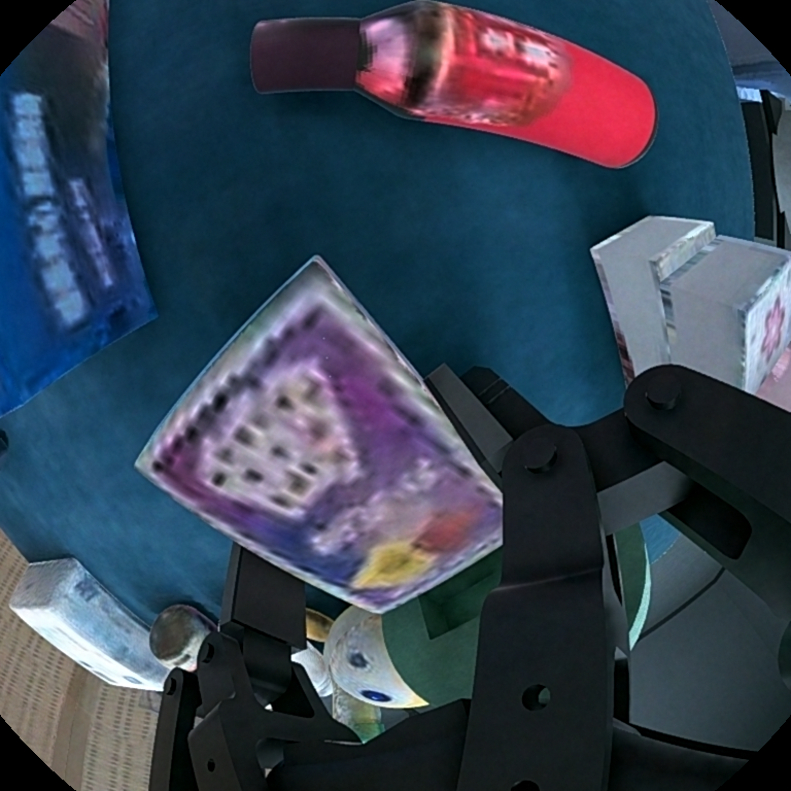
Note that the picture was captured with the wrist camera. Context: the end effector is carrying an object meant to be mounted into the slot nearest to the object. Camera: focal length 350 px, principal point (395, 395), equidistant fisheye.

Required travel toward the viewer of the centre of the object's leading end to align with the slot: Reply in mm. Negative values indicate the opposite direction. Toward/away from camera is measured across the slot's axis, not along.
7

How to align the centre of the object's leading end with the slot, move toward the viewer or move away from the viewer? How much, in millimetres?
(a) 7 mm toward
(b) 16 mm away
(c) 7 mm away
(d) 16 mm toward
a

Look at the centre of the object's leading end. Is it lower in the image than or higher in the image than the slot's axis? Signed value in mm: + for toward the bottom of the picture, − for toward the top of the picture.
5

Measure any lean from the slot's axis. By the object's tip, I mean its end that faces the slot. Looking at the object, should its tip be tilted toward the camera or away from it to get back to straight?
toward

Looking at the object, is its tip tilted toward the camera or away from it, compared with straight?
away
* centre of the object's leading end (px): (446, 556)
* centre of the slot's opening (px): (495, 574)
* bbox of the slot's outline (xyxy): [416, 501, 587, 640]
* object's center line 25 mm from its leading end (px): (404, 525)
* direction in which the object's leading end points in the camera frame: [0.60, 0.66, 0.46]
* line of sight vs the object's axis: 38.6 degrees
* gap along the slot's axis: 21 mm
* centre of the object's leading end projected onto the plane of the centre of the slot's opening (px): (474, 575)
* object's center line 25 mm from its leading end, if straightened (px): (402, 524)
